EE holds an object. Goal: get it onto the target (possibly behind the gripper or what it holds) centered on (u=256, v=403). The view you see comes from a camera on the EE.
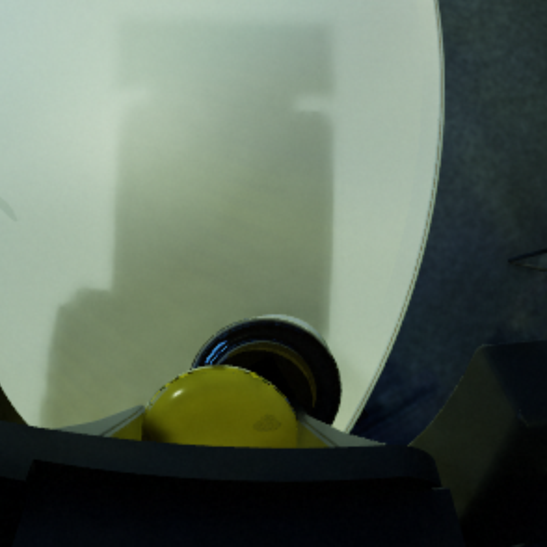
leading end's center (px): (219, 436)
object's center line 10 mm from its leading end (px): (218, 443)
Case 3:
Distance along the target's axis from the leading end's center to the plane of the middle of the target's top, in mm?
Hard to tell from nearly end-on: probably 8 to 27 mm. A look from the side would help.
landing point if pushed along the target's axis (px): (224, 428)
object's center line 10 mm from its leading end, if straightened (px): (213, 444)
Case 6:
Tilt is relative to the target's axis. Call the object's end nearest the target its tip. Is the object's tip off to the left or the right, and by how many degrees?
The left, 7.9°
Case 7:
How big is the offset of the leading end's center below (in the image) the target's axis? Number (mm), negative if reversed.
+7.6
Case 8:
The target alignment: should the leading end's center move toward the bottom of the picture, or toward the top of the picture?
up
